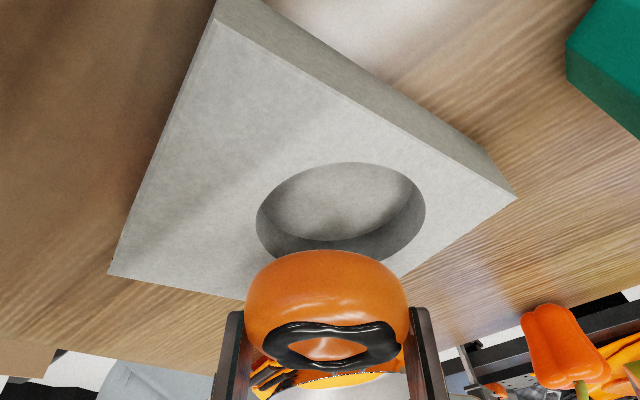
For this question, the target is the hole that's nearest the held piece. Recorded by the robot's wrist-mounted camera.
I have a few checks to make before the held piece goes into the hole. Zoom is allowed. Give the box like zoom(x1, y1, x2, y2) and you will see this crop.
zoom(160, 20, 540, 400)
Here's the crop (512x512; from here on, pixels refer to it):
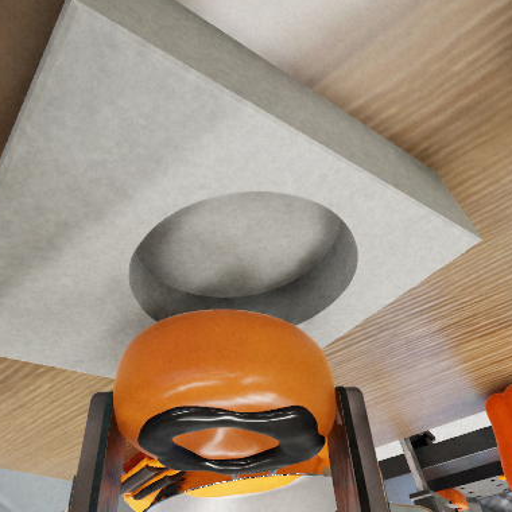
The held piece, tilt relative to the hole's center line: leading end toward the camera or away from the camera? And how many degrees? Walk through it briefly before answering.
If it were straight, the held piece would be seen about 62° from end-on
It's seen about 63° from end-on
Its rear end leans 63 - 62 = 1° away from the camera, so its leading end points toward the camera
Final answer: Toward, 1 deg
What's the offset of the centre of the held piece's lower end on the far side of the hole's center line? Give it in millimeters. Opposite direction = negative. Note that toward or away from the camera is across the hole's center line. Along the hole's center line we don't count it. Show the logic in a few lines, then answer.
Leading end at (223,356), hole at (245,278)
Gap along the axis ≈ 9.4 mm
Pushed straight in, it lands at (220,329)
Its miss has a component of 46.4 px away from the camera
Scale that way ≈ 1.97 px/mm
Offset = 46.4 / 1.97 = 23.6 mm
Final answer: 23.6
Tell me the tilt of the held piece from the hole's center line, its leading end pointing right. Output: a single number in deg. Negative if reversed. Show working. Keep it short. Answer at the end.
Leading end at (223,356)
20 mm back along its center line: (225,424)
If it were straight, that would be at (232,423)
The difference has a component of 7.3 px left
At about 3.75 px/mm, that's 7.3 / 3.75 = 1.9 mm
Its rear end leans asin(1.9 / 20) = 5° that way, so its leading end points right
Final answer: 5
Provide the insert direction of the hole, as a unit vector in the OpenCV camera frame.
[-0.10, -0.73, 0.67]
